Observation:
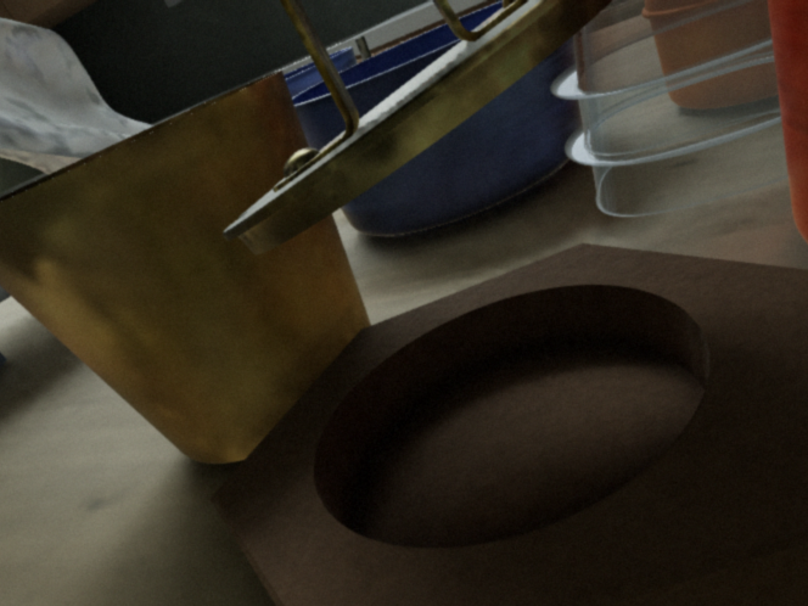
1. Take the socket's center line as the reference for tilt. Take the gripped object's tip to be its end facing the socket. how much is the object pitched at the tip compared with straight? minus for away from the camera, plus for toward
+5°
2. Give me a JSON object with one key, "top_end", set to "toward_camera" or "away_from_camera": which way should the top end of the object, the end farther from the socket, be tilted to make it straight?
{"top_end": "toward_camera"}
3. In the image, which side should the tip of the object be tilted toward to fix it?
Left
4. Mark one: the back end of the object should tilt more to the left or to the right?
right
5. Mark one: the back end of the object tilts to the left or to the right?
left
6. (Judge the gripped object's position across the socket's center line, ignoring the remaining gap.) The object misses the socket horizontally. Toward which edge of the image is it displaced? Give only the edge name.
right
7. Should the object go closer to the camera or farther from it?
Closer
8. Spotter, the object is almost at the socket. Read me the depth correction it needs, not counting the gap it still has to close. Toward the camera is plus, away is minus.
+11.7 mm
